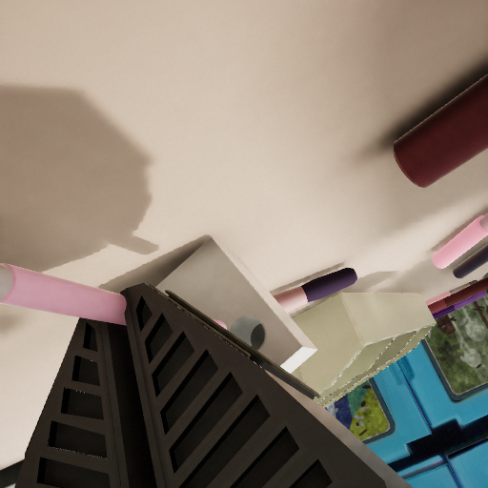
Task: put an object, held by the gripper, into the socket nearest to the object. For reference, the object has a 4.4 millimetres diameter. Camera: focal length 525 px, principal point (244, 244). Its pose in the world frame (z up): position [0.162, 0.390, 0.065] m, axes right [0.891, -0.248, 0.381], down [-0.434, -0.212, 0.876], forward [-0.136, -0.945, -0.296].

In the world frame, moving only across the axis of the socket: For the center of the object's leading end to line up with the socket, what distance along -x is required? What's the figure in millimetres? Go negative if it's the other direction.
-4
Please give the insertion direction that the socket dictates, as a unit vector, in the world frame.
[0.00, -1.00, 0.00]
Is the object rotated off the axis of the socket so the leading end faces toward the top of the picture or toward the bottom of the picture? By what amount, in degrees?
1 degree down
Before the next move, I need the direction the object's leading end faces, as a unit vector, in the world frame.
[0.08, -0.99, 0.07]
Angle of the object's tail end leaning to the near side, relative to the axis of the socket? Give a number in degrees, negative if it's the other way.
-6
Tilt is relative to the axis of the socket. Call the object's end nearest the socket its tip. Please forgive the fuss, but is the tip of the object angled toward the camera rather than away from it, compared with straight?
Yes
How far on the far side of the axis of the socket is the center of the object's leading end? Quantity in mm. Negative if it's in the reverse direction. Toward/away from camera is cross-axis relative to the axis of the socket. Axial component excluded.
5
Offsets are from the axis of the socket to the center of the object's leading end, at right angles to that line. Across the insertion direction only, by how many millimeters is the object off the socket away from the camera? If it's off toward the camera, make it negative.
+5 mm
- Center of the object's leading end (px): (218, 331)
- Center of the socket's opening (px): (246, 334)
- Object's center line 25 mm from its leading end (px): (163, 318)
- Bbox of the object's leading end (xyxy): [209, 320, 228, 341]
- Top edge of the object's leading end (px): (220, 321)
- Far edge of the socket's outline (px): (229, 331)
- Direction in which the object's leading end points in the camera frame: [0.34, 0.24, 0.91]
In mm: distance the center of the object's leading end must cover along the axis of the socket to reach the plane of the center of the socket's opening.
Hard to tell when looking along the axis: probably 0 to 9 mm. A side view would settle it.
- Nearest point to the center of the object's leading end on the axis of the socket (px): (240, 333)
